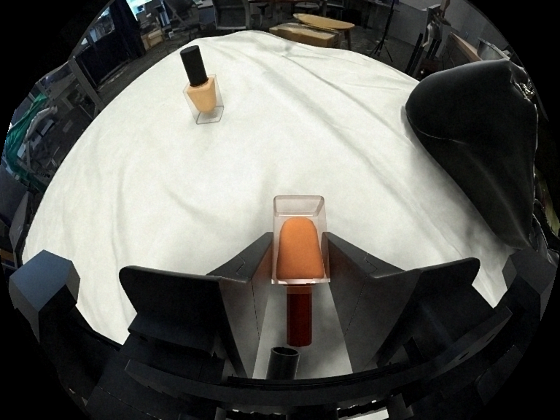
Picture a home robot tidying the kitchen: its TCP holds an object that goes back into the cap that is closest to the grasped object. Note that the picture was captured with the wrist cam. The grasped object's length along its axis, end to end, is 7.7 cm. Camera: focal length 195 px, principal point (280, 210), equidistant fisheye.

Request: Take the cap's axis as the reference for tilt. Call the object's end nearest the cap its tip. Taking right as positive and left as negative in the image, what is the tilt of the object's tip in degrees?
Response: 9°
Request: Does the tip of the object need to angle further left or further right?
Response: Further left
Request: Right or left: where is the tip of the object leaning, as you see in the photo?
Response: right
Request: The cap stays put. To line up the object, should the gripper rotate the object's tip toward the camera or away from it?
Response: Rotate the tip 2° toward the camera.
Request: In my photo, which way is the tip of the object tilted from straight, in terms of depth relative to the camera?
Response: Away from the camera
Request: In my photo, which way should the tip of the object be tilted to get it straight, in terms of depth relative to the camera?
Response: Toward the camera
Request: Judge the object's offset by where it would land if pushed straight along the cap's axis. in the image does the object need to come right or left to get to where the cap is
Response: left
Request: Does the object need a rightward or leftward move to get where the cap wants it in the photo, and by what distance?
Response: Leftward, 7 mm
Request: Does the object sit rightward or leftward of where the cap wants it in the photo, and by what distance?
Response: Rightward, 7 mm
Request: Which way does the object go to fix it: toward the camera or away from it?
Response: Away from the camera, 10 mm.
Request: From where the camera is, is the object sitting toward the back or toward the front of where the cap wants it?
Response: front
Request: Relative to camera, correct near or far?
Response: Far
